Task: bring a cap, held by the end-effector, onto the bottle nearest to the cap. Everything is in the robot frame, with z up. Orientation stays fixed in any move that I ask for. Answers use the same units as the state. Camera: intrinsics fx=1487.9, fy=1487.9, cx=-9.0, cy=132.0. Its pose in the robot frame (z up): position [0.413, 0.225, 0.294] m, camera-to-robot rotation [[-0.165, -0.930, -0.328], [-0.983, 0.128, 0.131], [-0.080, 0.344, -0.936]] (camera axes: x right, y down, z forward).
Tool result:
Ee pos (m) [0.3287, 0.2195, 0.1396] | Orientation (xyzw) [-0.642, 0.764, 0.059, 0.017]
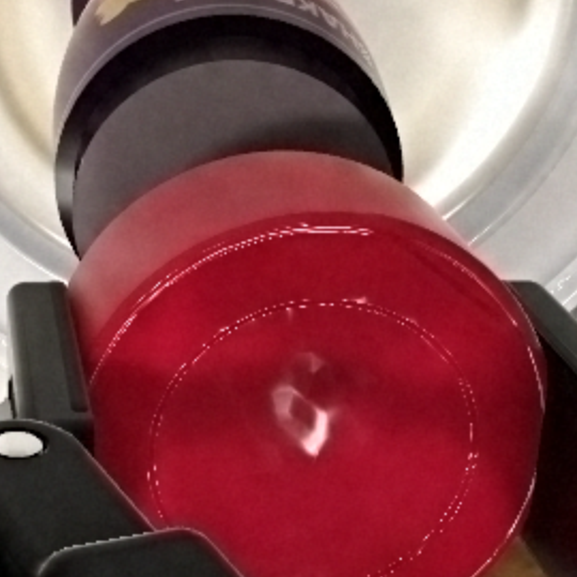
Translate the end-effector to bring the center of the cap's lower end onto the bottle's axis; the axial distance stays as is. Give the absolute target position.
[0.3336, 0.2208, 0.1396]
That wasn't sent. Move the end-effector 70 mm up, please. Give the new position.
[0.3287, 0.2195, 0.2096]
